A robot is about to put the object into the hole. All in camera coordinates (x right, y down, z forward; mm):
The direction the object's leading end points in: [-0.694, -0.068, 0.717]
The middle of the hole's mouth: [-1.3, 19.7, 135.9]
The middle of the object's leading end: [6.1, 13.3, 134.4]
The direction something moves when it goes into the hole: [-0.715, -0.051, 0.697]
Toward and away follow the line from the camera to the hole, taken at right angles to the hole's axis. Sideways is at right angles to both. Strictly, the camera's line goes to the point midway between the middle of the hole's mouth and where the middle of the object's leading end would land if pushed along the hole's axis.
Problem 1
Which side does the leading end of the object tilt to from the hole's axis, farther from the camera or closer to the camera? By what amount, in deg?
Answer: Farther, 1°
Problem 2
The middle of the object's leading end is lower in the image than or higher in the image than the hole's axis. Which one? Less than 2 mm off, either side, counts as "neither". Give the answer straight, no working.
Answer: Higher
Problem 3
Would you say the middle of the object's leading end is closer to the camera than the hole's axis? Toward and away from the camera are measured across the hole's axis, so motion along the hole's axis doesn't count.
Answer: No
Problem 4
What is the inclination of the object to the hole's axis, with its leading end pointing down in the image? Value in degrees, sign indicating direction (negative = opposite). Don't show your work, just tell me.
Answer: -1
